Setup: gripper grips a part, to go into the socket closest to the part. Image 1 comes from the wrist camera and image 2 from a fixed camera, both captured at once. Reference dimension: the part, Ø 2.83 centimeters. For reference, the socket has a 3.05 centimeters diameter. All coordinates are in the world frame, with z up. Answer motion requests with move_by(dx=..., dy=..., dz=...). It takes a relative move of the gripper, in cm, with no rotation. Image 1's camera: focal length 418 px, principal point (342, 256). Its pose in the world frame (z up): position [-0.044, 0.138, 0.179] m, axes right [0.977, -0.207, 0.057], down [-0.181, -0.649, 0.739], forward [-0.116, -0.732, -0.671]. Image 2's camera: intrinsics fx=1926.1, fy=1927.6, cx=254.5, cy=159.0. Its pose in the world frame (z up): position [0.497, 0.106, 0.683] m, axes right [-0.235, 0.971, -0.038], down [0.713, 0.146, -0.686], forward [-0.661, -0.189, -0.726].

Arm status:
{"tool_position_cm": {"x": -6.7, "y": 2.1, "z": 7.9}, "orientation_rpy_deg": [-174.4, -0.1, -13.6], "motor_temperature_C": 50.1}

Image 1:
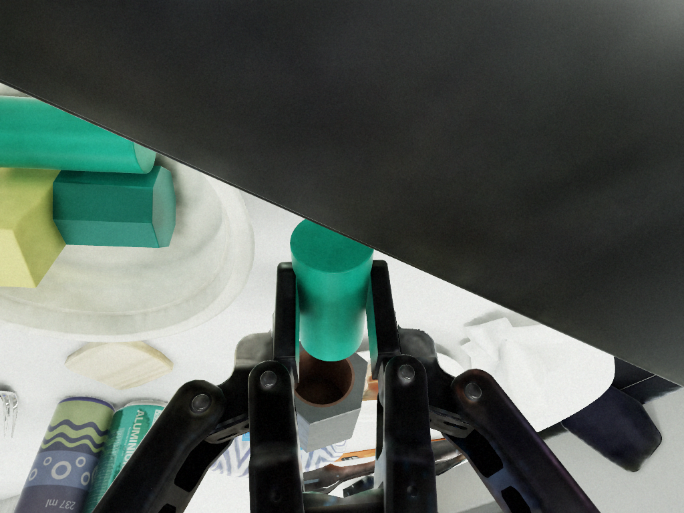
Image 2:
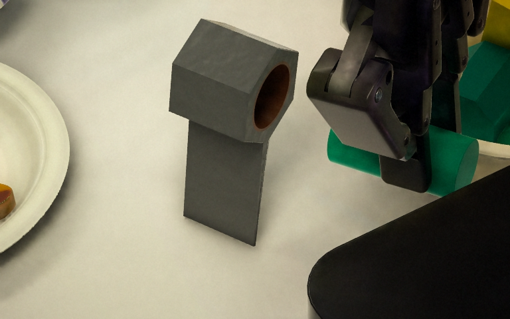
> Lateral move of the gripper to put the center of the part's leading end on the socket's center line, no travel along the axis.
move_by(dx=-0.2, dy=0.1, dz=0.2)
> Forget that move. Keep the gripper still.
move_by(dx=0.0, dy=0.0, dz=0.0)
